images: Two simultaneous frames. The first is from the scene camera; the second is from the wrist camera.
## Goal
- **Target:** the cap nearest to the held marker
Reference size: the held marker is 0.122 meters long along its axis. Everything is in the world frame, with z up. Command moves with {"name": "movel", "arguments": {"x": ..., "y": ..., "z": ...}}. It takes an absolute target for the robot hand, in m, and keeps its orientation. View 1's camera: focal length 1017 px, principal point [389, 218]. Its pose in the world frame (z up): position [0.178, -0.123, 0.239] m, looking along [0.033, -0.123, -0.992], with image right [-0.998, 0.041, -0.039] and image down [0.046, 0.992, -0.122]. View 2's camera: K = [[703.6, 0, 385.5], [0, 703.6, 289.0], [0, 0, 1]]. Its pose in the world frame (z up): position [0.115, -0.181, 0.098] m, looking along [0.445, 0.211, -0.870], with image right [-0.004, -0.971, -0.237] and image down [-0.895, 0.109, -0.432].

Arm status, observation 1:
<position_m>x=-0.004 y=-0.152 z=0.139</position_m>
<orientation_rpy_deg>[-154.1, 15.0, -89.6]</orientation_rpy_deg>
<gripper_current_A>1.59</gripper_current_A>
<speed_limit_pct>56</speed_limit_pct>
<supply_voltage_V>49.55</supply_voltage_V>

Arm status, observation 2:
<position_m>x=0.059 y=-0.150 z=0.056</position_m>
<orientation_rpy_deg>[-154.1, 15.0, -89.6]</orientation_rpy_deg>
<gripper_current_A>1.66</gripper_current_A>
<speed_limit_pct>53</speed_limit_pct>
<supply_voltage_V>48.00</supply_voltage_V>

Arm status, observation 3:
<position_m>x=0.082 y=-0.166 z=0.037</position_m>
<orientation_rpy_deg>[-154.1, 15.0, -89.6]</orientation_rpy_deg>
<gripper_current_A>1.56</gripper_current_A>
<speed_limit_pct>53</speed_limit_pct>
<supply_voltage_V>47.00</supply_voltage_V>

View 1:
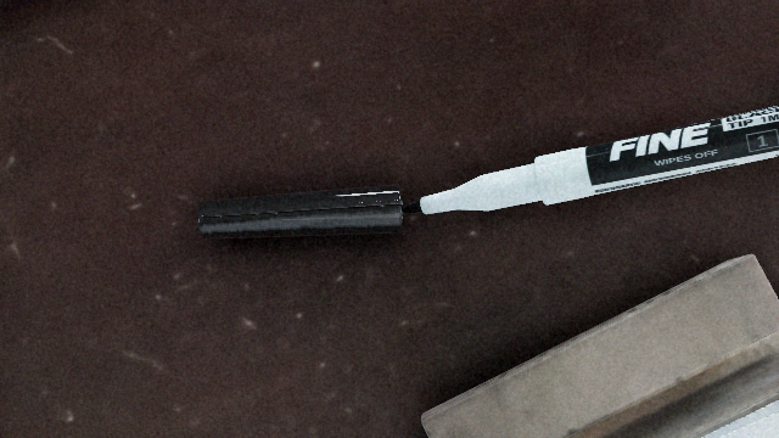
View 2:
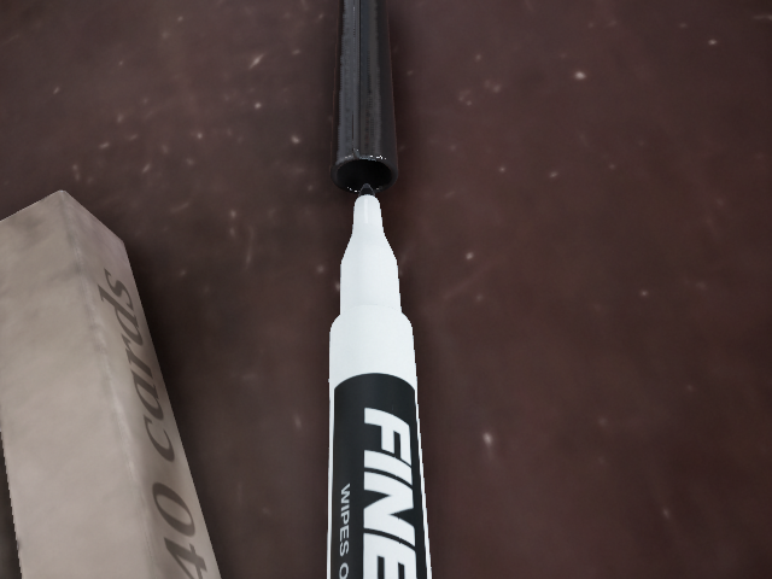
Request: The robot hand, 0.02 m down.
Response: {"name": "movel", "arguments": {"x": 0.082, "y": -0.166, "z": 0.017}}
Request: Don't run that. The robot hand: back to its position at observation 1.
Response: {"name": "movel", "arguments": {"x": -0.004, "y": -0.152, "z": 0.139}}
